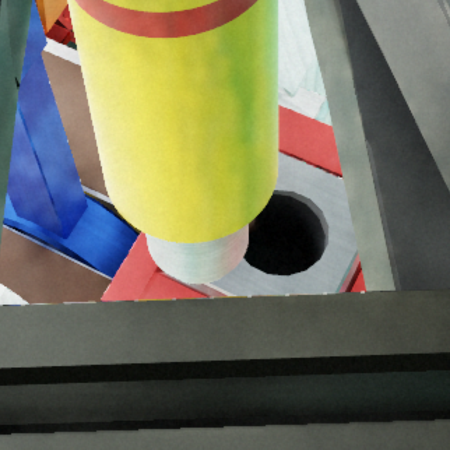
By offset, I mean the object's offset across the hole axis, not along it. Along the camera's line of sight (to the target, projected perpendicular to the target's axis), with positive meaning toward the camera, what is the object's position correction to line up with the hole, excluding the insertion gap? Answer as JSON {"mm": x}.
{"mm": -10.5}
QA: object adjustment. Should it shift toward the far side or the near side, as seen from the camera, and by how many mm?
Far side, 10.5 mm
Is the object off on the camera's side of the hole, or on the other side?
the camera's side
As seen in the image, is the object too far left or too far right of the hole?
Too far left
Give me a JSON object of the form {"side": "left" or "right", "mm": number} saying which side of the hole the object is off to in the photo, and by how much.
{"side": "left", "mm": 12.2}
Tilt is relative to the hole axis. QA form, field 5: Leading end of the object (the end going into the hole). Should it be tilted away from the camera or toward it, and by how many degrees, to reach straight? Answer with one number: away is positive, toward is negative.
3°
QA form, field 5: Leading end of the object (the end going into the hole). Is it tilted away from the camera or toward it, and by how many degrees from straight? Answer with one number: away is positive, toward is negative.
-3°
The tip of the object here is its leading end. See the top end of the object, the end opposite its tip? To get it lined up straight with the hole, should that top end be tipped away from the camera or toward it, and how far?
Toward the camera, 3 degrees.
